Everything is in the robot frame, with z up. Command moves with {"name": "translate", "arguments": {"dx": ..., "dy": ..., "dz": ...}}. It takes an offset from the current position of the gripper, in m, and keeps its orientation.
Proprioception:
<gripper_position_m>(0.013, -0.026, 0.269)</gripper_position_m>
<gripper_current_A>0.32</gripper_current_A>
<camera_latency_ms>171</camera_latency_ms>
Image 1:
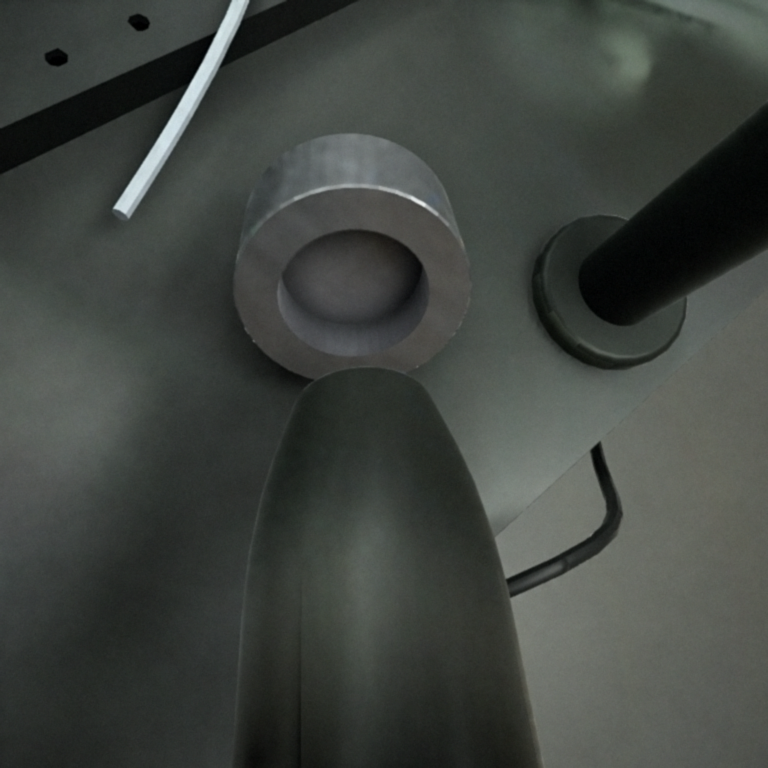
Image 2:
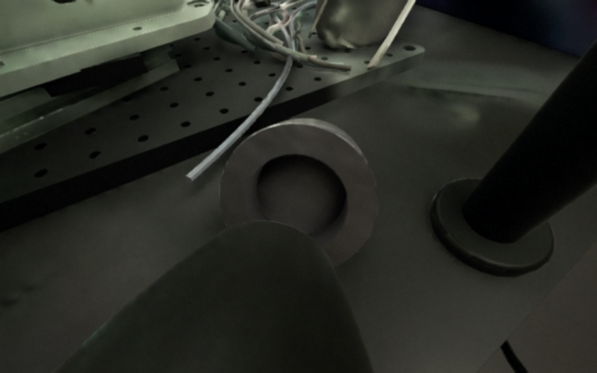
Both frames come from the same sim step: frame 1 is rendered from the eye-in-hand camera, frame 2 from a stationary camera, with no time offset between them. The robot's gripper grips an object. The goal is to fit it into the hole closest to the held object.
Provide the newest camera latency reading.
171 ms
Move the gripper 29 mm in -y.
{"name": "translate", "arguments": {"dx": 0.000, "dy": -0.029, "dz": 0.000}}
